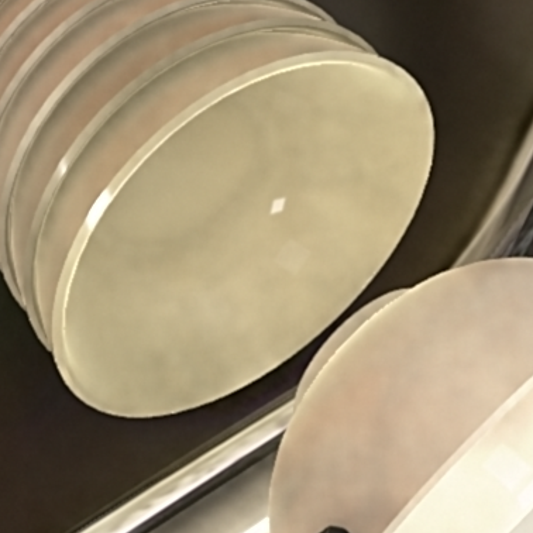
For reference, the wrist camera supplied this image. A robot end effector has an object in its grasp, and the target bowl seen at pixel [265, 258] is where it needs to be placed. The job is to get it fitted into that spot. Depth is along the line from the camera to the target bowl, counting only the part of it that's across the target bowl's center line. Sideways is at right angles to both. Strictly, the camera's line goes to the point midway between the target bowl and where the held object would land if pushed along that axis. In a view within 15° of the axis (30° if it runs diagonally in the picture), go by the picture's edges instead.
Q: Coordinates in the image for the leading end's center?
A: (366, 364)
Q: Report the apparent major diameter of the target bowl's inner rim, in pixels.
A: 438 px
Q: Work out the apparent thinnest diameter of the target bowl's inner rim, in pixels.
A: 243 px
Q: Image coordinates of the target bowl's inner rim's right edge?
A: (423, 118)
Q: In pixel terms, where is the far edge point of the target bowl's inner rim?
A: (326, 323)
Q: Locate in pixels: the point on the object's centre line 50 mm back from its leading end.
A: (501, 494)
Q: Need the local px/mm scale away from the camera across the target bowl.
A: 2.1
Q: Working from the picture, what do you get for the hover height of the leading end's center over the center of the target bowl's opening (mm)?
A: 30.7 mm
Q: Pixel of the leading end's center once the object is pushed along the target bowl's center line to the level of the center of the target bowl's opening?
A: (296, 289)
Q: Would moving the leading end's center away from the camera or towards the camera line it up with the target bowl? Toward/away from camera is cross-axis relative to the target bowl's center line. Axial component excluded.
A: towards
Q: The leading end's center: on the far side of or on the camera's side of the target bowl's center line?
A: far side
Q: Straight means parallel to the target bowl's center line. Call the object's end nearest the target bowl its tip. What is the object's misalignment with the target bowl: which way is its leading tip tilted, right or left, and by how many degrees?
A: Left, 4 degrees
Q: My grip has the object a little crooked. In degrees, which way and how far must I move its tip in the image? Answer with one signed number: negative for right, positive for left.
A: -4°
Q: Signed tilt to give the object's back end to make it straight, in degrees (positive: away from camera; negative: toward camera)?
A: +6°
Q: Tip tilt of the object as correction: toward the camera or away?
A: As correction, the tip should be tilted 6° toward the camera.
